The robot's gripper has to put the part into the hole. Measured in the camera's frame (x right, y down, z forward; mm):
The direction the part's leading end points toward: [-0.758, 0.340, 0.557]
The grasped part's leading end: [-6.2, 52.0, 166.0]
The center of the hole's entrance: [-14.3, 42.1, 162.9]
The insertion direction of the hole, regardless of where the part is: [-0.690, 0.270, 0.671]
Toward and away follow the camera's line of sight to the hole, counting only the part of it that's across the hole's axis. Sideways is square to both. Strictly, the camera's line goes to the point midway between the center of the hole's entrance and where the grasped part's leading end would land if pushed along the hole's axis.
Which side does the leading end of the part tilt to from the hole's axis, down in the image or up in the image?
Down
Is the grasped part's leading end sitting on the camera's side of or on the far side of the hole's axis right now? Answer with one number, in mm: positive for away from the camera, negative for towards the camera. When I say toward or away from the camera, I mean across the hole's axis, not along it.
+9.0
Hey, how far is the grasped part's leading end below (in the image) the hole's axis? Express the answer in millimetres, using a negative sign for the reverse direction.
+9.6
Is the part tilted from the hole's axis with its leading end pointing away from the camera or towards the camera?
Towards
